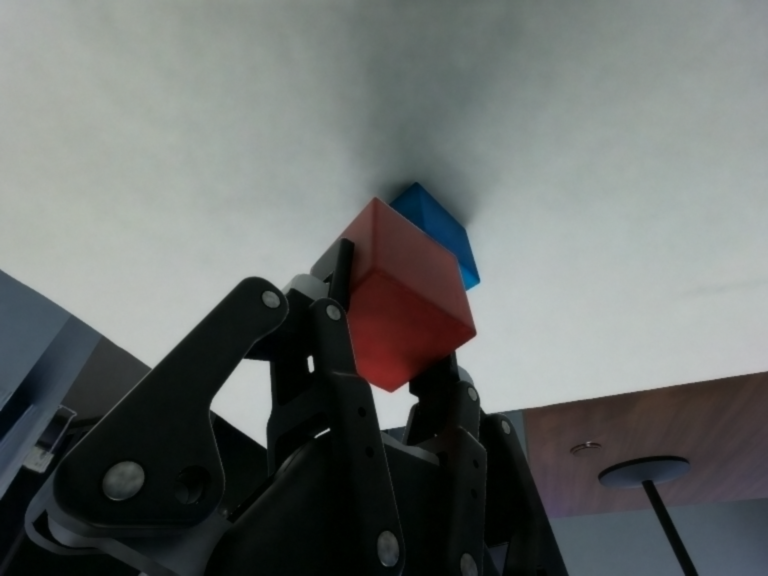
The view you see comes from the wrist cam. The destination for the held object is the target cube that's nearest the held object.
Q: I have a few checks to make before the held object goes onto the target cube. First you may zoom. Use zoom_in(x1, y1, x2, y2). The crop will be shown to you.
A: zoom_in(200, 10, 610, 420)
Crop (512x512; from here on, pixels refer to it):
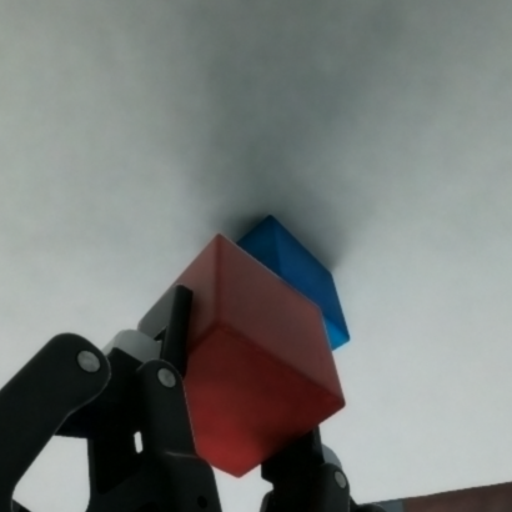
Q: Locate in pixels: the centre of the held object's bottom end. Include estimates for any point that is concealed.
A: (228, 314)
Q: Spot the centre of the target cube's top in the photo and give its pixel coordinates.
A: (273, 341)
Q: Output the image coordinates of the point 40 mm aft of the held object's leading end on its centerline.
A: (229, 392)
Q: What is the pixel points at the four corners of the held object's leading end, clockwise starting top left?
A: (218, 229), (321, 307), (236, 379), (137, 321)
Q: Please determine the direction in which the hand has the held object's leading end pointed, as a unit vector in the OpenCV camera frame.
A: [-0.01, -0.66, 0.75]
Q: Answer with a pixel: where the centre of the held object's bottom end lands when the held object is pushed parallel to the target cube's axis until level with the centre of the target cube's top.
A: (227, 291)
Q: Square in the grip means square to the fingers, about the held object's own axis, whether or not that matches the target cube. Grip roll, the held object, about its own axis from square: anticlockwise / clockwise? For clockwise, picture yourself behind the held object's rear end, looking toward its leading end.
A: Anticlockwise
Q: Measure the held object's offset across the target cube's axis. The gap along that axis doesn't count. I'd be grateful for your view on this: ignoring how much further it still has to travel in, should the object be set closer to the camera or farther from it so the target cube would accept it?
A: farther
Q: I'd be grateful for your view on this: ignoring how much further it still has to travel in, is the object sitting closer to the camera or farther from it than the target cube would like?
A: closer
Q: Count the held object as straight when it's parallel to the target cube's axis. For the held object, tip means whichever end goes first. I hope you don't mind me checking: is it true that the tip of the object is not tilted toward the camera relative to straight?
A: Yes
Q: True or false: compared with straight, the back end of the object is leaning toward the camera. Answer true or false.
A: true
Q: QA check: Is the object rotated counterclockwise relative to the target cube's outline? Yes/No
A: Yes
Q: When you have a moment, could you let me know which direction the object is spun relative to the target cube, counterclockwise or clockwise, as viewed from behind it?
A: Counterclockwise
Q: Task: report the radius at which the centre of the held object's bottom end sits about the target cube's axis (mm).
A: 34.9 mm
